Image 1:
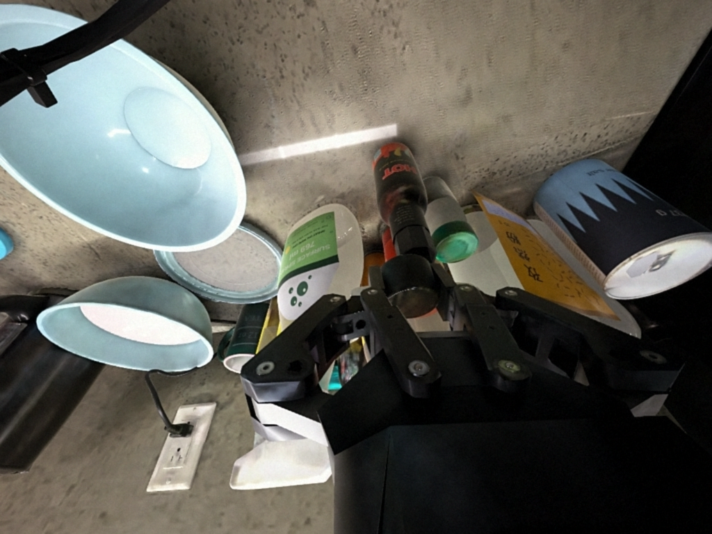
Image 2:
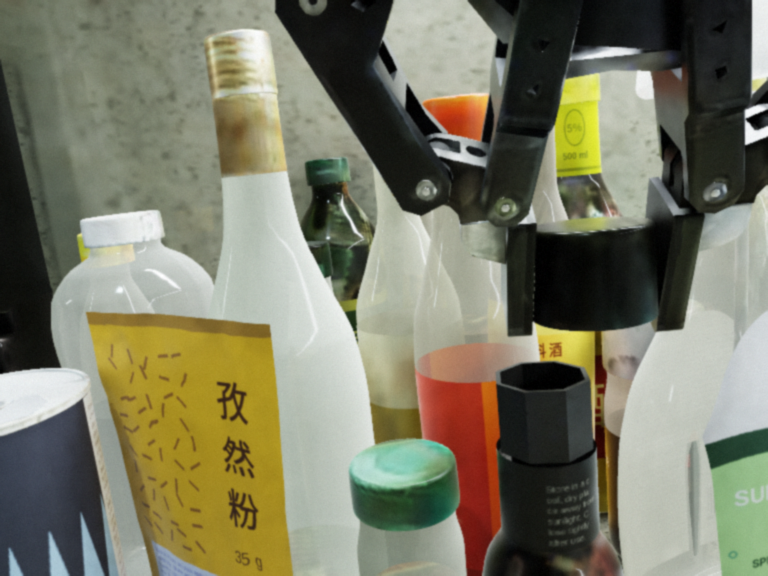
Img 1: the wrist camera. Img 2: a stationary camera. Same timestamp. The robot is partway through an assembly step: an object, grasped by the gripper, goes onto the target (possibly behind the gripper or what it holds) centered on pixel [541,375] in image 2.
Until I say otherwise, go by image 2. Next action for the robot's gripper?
Move the object 15.1 mm left and 7.3 mm to the far side. Then slide it straight on.
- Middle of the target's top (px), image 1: (417, 259)
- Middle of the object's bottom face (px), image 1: (404, 272)
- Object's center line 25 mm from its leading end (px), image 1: (411, 304)
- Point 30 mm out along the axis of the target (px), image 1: (426, 291)
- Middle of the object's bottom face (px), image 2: (592, 315)
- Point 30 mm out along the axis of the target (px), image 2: (535, 278)
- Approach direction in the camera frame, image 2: [0.10, 0.98, 0.19]
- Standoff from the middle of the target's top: 20.1 mm
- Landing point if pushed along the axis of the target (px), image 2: (595, 383)
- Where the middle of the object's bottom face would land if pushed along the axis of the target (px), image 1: (399, 251)
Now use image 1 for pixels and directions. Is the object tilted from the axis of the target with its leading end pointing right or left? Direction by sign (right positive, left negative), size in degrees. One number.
0
